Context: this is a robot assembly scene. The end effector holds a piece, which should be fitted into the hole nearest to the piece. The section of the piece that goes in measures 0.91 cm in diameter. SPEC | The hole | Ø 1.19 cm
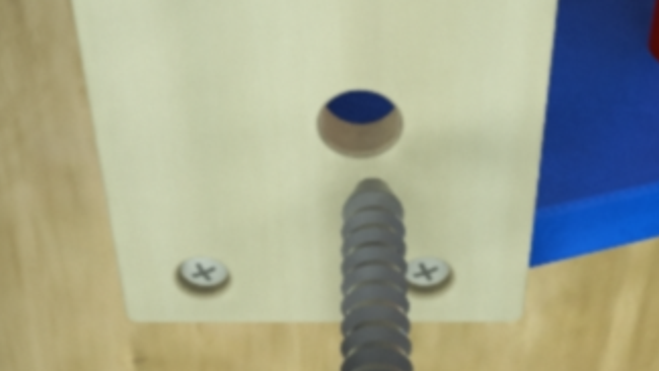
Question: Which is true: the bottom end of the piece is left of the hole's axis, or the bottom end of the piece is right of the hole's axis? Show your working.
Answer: Leading end at x=372, y=191, hole at x=359, y=125
Gap along the axis ≈ 10.2 mm
Pushed straight in, it lands at x=372, y=148
Its miss has a component of 12.4 px right
Scale that way ≈ 6.53 px/mm
Offset = 12.4 / 6.53 = 1.9 mm
Answer: right

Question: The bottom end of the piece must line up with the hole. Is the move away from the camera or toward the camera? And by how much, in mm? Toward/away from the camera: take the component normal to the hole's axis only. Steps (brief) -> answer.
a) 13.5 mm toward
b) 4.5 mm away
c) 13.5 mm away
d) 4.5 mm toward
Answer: Leading end at x=372, y=191, hole at x=359, y=125
Gap along the axis ≈ 10.2 mm
Pushed straight in, it lands at x=372, y=148
Its miss has a component of 23.4 px away from the camera
Scale that way ≈ 5.17 px/mm
Offset = 23.4 / 5.17 = 4.5 mm
Answer: d

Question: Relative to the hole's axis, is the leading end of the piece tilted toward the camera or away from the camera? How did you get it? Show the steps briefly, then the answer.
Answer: If it were straight, the piece would be seen about 40° from end-on
It's seen about 44° from end-on
Its tail end leans 44 - 40 = 4° away from the camera, so its leading end points toward the camera
Answer: toward

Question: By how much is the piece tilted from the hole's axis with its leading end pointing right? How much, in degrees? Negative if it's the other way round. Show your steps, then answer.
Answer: Leading end at x=372, y=191
30 mm back along its center line: x=376, y=356
If it were straight, that would be at x=372, y=345
The difference has a component of 4.2 px right
At about 7.9 px/mm, that's 4.2 / 7.9 = 0.5 mm
Its tail end leans asin(0.5 / 30) = 1° that way, so its leading end points left
Answer: -1
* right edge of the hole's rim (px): x=400, y=125
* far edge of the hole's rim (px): x=359, y=156
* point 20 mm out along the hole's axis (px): x=358, y=212
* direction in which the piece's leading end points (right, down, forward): [-0.02, -0.64, 0.77]
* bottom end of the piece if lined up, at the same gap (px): x=359, y=167
